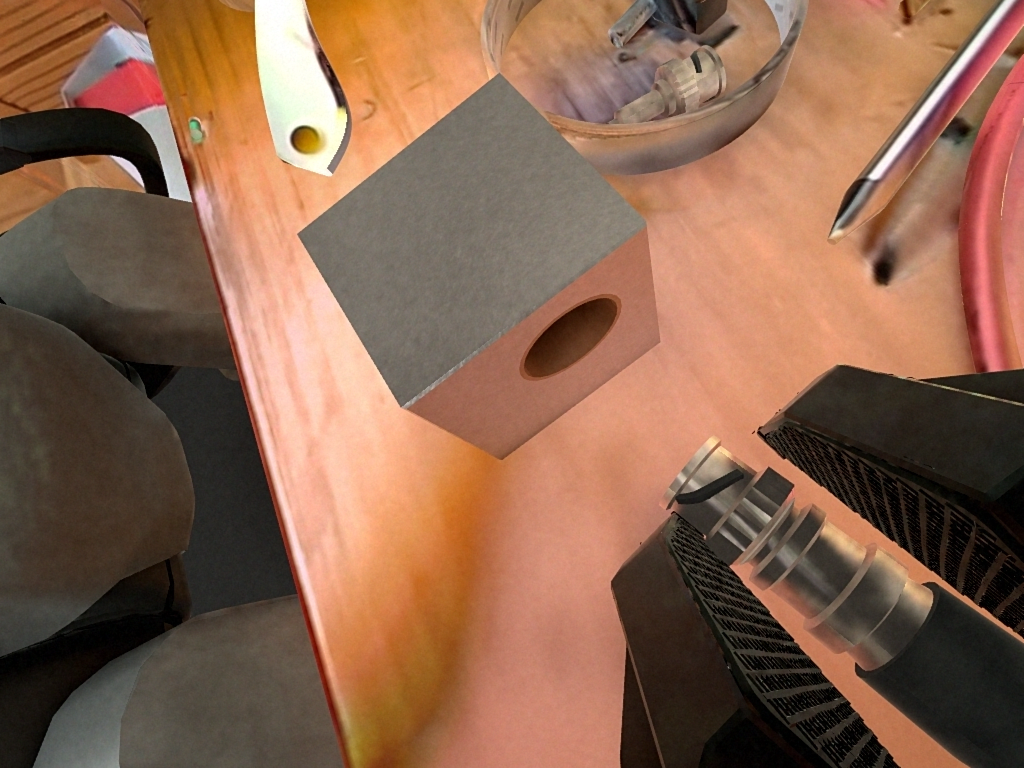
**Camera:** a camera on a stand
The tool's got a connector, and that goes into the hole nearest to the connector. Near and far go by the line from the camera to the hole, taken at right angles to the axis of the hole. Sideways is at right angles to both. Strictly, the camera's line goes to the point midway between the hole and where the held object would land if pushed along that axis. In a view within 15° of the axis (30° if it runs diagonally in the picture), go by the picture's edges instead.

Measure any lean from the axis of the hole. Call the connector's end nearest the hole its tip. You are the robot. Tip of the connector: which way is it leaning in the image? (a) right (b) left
b
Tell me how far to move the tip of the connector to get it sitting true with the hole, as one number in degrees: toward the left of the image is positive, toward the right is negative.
-14°
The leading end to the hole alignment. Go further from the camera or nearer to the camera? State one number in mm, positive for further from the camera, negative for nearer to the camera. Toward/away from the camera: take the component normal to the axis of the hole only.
5.8
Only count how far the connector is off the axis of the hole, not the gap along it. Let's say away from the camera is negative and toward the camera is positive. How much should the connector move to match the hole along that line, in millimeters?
-5.8 mm
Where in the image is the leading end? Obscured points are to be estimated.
[686, 470]
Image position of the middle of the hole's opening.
[571, 339]
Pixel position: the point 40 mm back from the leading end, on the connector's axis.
[968, 684]
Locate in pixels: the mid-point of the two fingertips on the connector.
[720, 489]
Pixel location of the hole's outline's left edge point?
[527, 375]
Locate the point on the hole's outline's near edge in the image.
[555, 320]
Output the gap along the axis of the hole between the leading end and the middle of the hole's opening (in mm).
30.3 mm
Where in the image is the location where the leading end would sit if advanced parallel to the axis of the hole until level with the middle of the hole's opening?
[568, 324]
